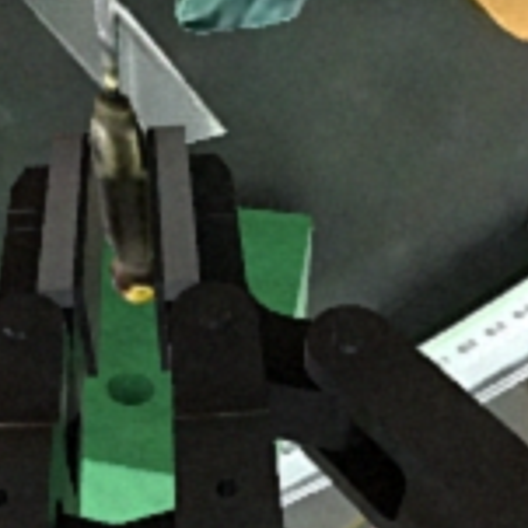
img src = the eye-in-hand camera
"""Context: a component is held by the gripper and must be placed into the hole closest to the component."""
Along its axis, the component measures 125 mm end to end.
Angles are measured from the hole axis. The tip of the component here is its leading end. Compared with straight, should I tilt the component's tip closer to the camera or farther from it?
Closer to the camera.
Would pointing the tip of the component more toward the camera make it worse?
No
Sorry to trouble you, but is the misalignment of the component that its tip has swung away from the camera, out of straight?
Yes
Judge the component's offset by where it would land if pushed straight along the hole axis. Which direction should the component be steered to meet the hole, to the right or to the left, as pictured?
It should be steered to the left.
